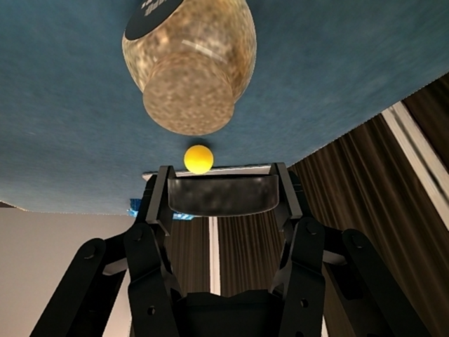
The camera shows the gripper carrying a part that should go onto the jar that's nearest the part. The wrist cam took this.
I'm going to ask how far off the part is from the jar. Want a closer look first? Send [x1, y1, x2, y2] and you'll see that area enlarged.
[110, 50, 320, 260]
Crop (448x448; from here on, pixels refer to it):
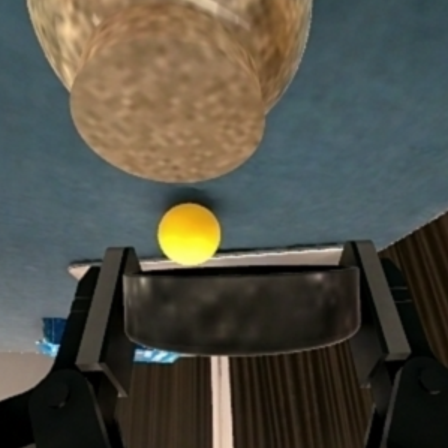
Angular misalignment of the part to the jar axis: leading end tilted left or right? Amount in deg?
1 degree left
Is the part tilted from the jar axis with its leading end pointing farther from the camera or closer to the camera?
closer
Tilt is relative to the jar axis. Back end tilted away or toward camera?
away
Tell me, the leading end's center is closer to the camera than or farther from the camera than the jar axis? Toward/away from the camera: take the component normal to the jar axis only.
farther
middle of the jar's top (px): [171, 126]
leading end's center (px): [241, 269]
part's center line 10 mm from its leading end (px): [242, 303]
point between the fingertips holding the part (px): [240, 264]
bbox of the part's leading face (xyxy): [124, 264, 358, 276]
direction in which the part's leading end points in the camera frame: [-0.03, -1.00, 0.00]
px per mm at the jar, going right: 3.5
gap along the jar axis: 38.4 mm
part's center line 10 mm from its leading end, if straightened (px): [243, 302]
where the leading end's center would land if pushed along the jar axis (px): [235, 162]
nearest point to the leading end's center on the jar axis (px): [166, 245]
